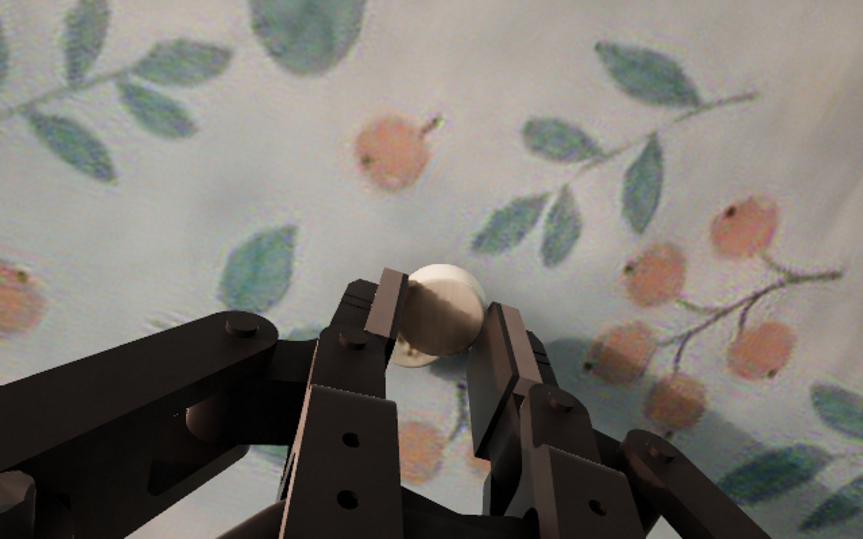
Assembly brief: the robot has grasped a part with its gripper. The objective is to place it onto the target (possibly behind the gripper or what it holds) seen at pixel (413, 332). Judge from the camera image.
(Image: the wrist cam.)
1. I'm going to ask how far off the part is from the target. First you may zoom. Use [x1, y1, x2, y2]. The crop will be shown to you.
[320, 160, 570, 410]
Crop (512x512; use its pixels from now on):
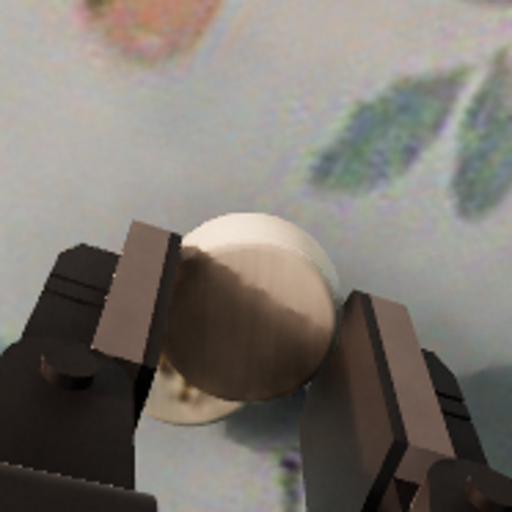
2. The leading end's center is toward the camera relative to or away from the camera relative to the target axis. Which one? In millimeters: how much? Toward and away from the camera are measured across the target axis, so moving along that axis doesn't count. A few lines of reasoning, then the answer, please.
Leading end at [248, 291], target at [191, 353]
Gap along the axis ≈ 5.3 mm
Pushed straight on, it lands at [246, 279]
Its miss has a component of 69.7 px toward the camera
Scale that way ≈ 6.62 px/mm
Offset = 69.7 / 6.62 = 10.5 mm
=> Toward, 10.5 mm
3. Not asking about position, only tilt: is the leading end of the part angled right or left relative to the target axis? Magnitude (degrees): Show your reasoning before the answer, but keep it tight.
Leading end at [248, 291]
10 mm back along its center line: [248, 325]
If it were straight, that would be at [252, 317]
The difference has a component of 4.6 px left
At about 7.83 px/mm, that's 4.6 / 7.83 = 0.6 mm
Its back end leans asin(0.6 / 10) = 3° that way, so its leading end points right
=> Right, 3 degrees
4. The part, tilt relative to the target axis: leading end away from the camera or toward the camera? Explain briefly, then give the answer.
Leading end at [248, 291]
10 mm back along its center line: [248, 325]
If it were straight, that would be at [252, 317]
The difference has a component of 8.2 px away from the camera
At about 7.39 px/mm, that's 8.2 / 7.39 = 1.1 mm
Its back end leans asin(1.1 / 10) = 6° that way, so its leading end points toward the camera
=> Toward
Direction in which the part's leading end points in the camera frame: [0.01, -0.37, 0.93]
